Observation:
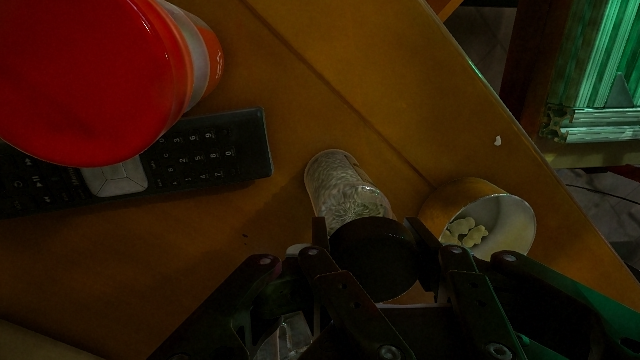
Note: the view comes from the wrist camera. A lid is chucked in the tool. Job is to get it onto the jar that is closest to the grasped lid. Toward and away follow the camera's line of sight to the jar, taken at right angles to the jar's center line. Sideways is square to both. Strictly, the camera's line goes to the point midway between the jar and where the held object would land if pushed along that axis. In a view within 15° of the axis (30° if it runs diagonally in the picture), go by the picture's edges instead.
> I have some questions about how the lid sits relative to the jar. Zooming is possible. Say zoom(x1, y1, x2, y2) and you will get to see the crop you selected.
zoom(280, 140, 450, 310)
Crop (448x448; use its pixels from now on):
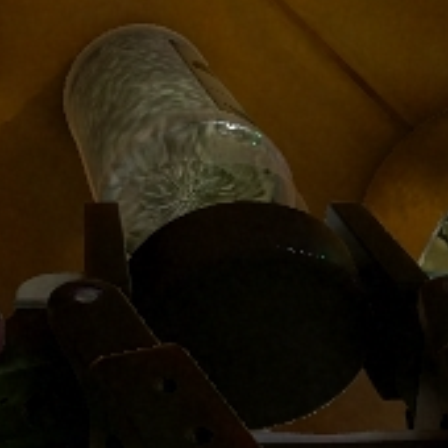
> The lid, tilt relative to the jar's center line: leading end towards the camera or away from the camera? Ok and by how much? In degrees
Towards, 3°
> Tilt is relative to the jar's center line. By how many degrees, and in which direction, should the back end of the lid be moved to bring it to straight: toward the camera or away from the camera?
3°, toward the camera
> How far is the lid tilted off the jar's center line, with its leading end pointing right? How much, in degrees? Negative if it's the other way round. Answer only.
10
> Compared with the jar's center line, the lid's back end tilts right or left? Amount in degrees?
Left, 10°
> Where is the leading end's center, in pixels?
(235, 296)
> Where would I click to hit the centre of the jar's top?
(200, 215)
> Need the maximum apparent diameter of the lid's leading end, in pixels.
240 px
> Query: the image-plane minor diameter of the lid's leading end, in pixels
178 px
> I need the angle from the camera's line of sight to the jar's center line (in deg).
34°
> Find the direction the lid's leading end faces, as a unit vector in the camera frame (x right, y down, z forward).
[-0.03, -0.50, 0.87]
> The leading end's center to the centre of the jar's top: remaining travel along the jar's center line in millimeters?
29.3 mm
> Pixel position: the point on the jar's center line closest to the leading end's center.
(242, 293)
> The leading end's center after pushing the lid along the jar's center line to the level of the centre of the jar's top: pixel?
(195, 217)
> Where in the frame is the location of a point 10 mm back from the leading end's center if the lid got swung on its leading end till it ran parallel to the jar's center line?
(252, 330)
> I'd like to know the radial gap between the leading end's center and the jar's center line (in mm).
1.4 mm
